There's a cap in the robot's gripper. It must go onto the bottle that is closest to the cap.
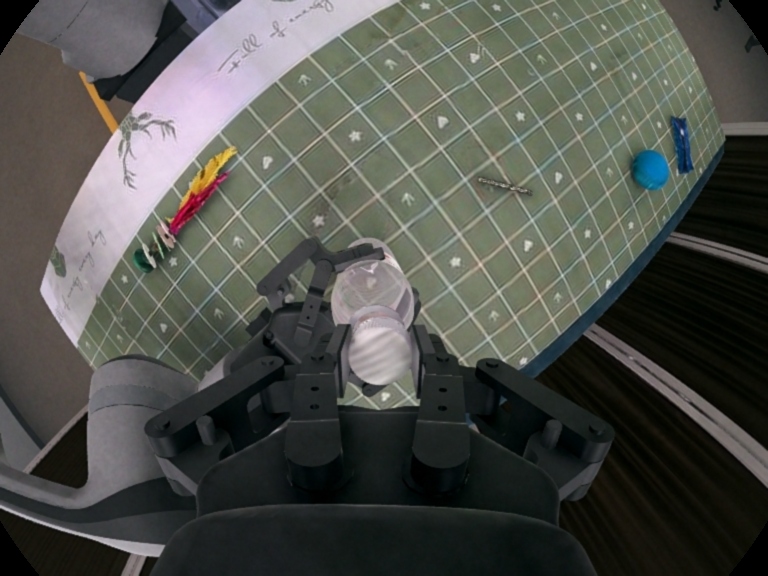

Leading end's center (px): x=380, y=345
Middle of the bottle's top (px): x=375, y=333
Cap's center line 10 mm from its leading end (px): x=380, y=352
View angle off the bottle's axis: 25°
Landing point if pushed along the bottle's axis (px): x=379, y=333
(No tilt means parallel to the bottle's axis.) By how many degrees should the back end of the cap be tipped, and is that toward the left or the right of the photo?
4°, toward the right.
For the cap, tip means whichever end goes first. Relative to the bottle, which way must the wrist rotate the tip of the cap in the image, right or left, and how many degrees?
Left, 4 degrees
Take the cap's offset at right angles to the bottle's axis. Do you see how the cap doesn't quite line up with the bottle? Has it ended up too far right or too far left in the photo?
It's ended up too far right.
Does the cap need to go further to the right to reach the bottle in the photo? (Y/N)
N
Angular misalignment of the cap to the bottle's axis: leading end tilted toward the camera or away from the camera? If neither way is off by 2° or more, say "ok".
Away
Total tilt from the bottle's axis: 7°
